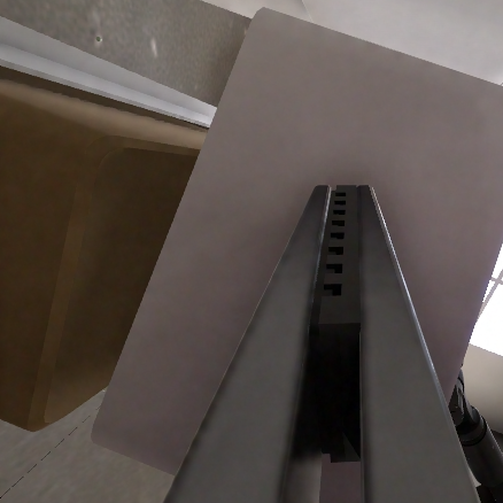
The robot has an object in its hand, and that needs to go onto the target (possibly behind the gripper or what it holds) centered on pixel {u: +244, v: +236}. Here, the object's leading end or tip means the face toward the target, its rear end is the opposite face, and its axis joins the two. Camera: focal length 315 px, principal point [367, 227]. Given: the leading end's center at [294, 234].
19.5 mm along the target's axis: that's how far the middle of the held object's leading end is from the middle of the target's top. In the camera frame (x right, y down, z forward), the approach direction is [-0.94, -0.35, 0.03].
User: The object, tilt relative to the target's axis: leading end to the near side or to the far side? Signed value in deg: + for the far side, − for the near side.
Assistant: 1

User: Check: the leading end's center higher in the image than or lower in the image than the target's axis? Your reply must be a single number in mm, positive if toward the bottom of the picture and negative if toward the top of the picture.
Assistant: -11.3

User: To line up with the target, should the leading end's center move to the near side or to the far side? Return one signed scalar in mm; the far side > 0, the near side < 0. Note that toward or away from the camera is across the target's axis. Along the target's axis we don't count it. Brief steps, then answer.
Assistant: Leading end at [294, 234], target at [244, 236]
Gap along the axis ≈ 19.5 mm
Pushed straight on, it lands at [263, 222]
Its miss has a component of 11.8 px to the far side
Scale that way ≈ 0.64 px/mm
Offset = 11.8 / 0.64 = 18.4 mm
Answer: -18.4

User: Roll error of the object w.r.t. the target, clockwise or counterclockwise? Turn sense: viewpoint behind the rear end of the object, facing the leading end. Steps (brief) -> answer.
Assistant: Across its leading end, its midline runs from [258, 330] to [328, 140]
Matched to the target, that would run from [266, 322] to [324, 135]
So it's rolled about 12° clockwise
Answer: Clockwise

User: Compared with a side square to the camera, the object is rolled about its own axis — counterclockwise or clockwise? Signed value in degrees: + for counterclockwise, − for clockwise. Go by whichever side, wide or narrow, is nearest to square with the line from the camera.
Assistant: 3
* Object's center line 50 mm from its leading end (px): [374, 262]
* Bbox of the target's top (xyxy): [33, 137, 313, 443]
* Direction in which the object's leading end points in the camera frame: [-0.94, -0.34, 0.04]
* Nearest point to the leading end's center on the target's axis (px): [278, 250]
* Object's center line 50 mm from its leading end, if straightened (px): [373, 264]
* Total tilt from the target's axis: 1 deg
